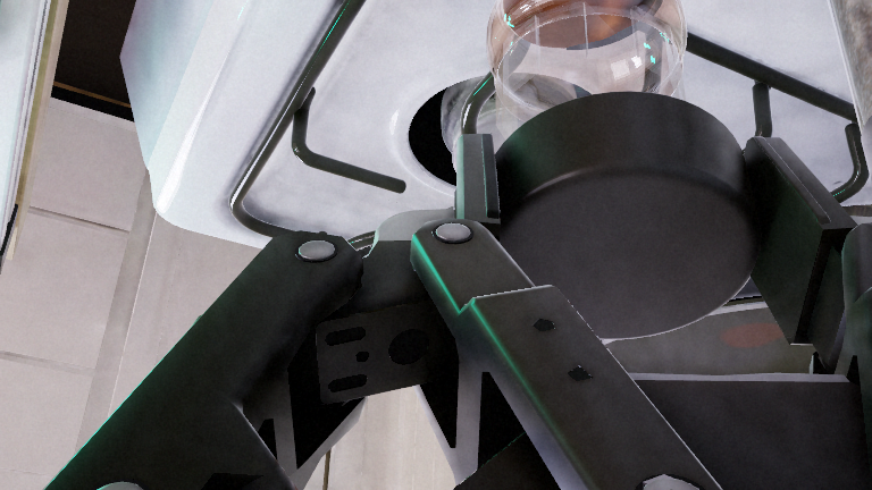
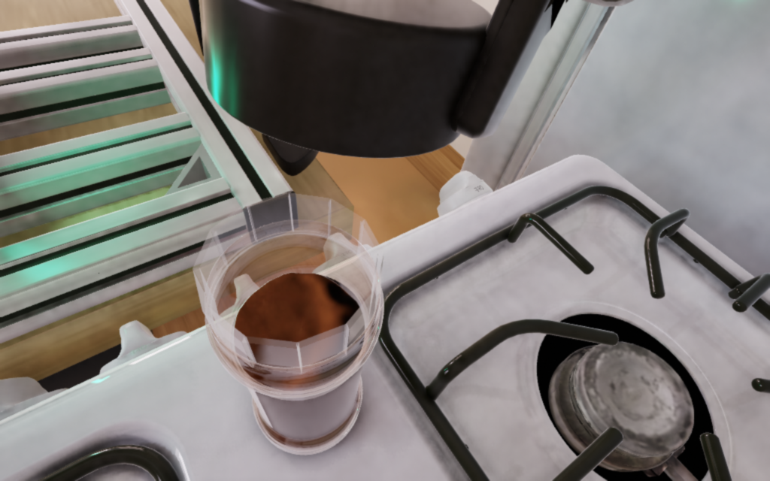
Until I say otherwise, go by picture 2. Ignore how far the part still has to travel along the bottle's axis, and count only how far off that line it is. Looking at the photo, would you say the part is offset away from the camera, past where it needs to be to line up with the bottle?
Yes
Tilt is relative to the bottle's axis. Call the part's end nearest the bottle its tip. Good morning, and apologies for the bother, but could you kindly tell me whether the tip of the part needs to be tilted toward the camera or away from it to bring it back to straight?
Away
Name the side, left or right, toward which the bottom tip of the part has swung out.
left
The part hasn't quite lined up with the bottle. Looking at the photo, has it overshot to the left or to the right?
It has overshot to the right.
